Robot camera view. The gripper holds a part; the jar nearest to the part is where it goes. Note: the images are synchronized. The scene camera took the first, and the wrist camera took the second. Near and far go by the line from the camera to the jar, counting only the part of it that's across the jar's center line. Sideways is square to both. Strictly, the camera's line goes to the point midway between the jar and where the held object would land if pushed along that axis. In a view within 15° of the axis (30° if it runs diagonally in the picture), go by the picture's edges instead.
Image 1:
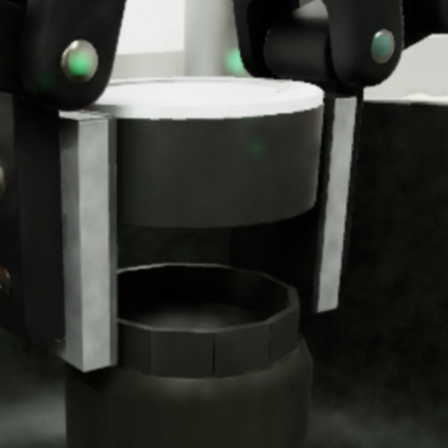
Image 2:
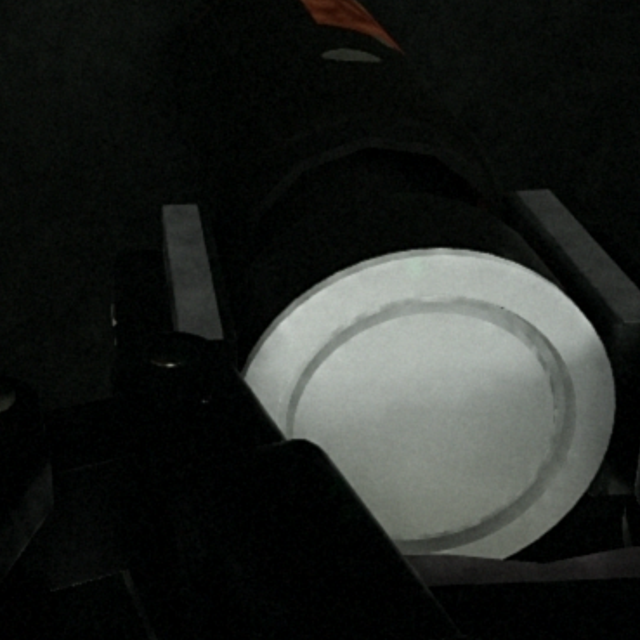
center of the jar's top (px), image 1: [188, 293]
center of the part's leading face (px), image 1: [181, 197]
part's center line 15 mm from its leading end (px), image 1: [184, 101]
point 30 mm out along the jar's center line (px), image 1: [193, 102]
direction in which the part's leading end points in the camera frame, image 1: [0.02, 0.93, 0.37]
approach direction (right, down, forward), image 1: [0.02, 0.93, 0.36]
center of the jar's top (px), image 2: [372, 264]
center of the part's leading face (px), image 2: [386, 350]
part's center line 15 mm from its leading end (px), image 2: [419, 420]
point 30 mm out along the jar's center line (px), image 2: [434, 388]
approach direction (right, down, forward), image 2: [-0.01, -0.37, 0.93]
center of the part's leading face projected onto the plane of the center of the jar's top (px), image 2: [360, 292]
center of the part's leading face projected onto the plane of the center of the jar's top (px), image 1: [179, 285]
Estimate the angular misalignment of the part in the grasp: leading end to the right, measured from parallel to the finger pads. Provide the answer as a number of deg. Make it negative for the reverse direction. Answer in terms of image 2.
0
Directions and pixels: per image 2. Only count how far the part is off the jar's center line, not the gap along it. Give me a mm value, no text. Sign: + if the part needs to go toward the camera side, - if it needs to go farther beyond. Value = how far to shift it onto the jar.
3.2
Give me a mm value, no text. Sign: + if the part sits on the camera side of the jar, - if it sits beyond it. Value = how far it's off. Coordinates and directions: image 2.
-3.2
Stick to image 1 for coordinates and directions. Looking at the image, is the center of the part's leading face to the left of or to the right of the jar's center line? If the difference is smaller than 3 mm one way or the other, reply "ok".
ok
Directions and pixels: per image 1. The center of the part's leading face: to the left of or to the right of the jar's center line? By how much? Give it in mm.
left, 1.4 mm
